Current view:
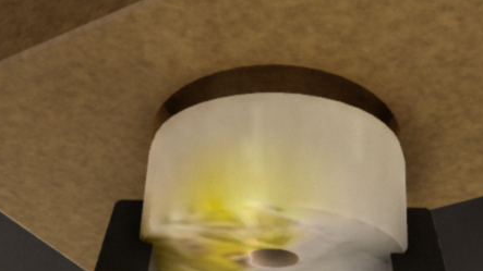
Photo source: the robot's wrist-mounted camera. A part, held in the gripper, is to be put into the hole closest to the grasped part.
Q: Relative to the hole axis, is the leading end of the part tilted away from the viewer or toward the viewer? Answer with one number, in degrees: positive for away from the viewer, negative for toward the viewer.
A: -8

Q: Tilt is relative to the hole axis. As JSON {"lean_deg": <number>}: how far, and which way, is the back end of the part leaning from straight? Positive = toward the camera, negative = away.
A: {"lean_deg": -8}

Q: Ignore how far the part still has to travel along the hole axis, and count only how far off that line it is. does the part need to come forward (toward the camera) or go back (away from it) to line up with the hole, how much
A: back, 3.3 mm

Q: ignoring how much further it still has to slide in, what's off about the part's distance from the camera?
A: it's too close

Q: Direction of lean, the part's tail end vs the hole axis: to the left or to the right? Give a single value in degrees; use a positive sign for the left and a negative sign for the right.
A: -1
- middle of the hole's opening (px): (275, 144)
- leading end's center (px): (276, 155)
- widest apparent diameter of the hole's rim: 250 px
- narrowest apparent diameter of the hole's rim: 146 px
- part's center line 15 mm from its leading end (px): (273, 240)
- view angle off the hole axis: 54 deg
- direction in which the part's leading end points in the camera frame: [0.05, -0.89, 0.46]
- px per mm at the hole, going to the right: 5.9
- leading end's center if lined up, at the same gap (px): (274, 166)
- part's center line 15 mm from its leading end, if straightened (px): (272, 234)
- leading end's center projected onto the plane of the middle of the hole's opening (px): (277, 133)
